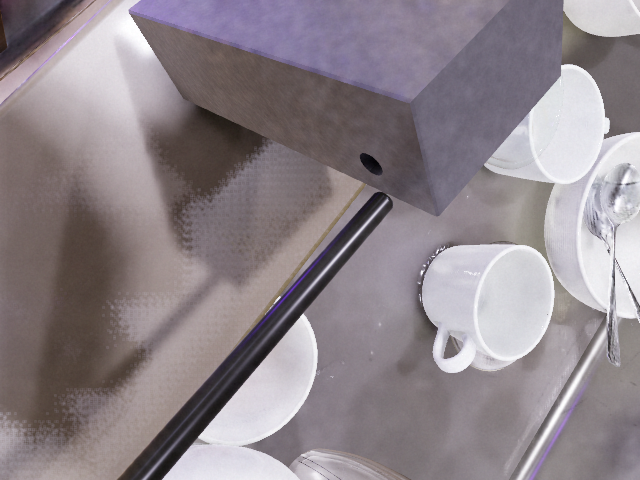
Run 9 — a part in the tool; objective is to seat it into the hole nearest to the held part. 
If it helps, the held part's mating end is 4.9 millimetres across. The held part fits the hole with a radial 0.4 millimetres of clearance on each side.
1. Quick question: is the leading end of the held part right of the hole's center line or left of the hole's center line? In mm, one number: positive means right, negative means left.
6.5
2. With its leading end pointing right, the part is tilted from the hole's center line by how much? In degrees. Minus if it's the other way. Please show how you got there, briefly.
Leading end at (386, 197)
50 mm back along its center line: (204, 405)
If it were straight, that would be at (198, 401)
The difference has a component of 7.4 px right
At about 5.98 px/mm, that's 7.4 / 5.98 = 1.2 mm
Its rear end leans asin(1.2 / 50) = 1° that way, so its leading end points left
Answer: -1
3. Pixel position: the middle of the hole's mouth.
(371, 164)
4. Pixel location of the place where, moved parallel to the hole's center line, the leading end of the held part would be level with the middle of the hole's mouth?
(395, 187)
